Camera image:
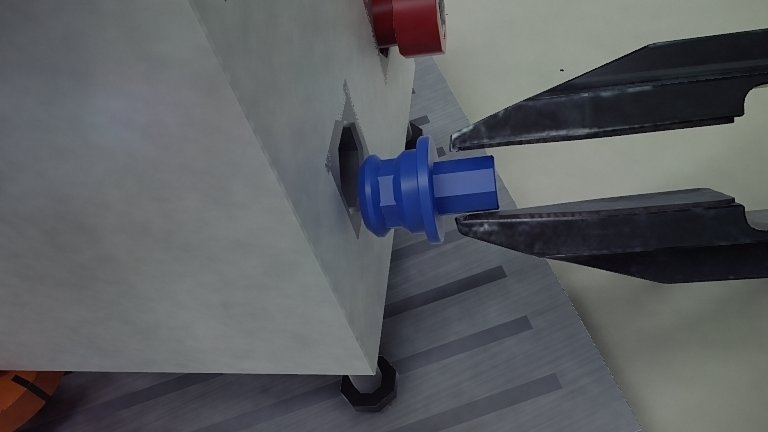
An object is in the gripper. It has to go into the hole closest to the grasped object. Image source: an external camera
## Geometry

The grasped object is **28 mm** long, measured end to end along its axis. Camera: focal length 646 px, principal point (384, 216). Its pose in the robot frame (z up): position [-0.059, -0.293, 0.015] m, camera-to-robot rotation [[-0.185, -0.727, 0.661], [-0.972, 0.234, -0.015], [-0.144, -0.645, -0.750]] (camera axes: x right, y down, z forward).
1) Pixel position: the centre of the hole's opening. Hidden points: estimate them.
(351, 166)
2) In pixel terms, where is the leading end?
(366, 197)
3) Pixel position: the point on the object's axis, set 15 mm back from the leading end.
(434, 189)
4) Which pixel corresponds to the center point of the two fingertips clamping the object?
(452, 188)
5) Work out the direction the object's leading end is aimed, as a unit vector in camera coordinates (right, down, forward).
[-0.97, 0.10, 0.20]
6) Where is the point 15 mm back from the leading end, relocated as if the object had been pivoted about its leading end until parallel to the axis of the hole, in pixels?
(434, 193)
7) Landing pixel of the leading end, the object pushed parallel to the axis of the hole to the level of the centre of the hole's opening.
(344, 198)
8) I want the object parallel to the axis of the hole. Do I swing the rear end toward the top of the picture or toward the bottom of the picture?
Down
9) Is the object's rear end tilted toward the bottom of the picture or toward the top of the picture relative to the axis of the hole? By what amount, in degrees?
3° up
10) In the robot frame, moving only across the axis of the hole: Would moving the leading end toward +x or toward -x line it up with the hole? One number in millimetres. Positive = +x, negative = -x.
+9.4
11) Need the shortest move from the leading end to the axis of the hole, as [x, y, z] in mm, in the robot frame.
[9.4, -3.0, -0.2]
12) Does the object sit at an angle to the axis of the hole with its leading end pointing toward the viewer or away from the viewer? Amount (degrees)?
2° toward
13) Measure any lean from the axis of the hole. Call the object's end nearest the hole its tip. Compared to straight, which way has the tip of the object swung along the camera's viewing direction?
Toward the camera
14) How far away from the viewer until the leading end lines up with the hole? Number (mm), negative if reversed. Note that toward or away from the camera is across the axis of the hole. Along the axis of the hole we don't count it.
+7.0
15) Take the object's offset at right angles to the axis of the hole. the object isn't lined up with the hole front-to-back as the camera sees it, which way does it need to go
back, away from the camera
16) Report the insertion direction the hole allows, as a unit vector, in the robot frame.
[0.30, 0.95, -0.06]
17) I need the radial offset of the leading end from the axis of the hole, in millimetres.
9.9
